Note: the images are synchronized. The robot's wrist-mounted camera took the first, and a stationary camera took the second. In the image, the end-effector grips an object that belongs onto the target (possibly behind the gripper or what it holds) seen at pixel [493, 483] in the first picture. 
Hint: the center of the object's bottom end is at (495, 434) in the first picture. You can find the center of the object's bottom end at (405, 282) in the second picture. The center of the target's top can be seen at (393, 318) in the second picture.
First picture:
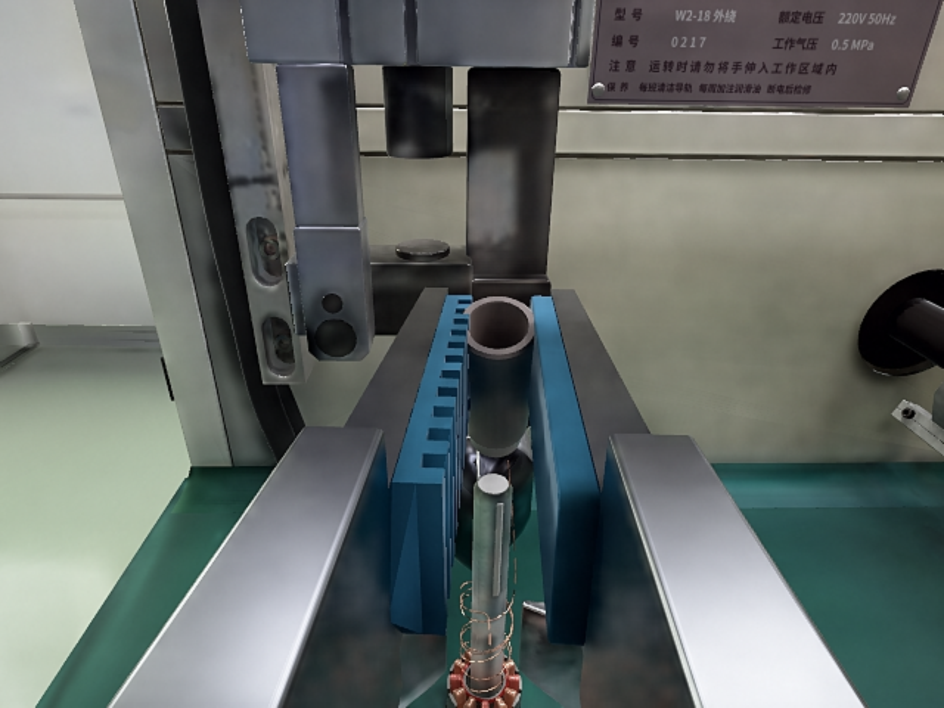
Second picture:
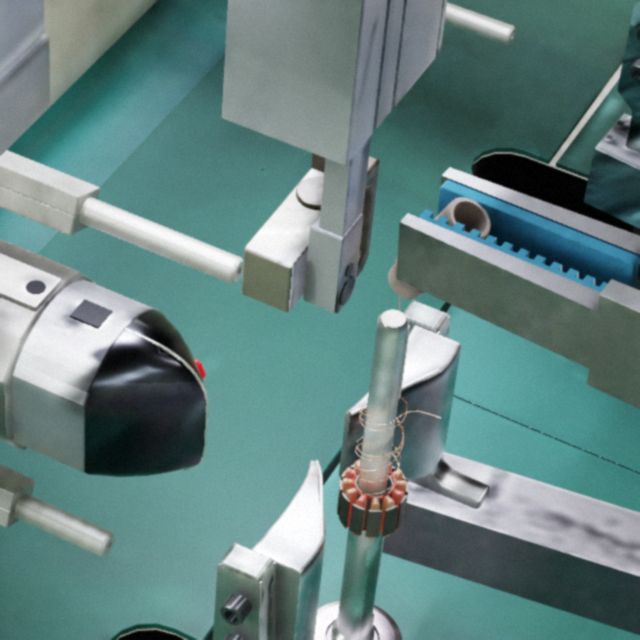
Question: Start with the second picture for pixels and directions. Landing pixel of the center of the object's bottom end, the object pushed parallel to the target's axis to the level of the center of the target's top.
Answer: (400, 321)
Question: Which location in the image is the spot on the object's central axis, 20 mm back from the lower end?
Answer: (447, 240)
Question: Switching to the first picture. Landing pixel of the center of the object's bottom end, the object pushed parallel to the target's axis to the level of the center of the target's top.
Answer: (493, 489)
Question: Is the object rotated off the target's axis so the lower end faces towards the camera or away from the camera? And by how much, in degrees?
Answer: 26.9° away
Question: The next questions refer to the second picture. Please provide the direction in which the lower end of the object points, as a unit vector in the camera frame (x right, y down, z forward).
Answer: [-0.44, 0.45, 0.77]
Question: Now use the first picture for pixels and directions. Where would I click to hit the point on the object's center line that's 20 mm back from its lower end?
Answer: (496, 369)
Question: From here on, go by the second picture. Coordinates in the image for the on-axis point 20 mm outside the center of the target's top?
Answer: (401, 255)
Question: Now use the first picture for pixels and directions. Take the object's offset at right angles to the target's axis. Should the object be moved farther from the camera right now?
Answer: Yes
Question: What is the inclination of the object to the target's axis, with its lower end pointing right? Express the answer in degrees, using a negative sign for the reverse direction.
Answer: +0.5
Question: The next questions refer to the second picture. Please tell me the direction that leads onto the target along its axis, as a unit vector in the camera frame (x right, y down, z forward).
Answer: [-0.07, 0.72, 0.69]
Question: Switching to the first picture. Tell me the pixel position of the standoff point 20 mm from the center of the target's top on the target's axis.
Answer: (496, 392)
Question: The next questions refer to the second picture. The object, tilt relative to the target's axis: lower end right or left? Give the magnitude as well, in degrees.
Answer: 23.9° left
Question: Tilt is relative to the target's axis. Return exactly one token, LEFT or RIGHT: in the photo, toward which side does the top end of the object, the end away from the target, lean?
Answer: RIGHT
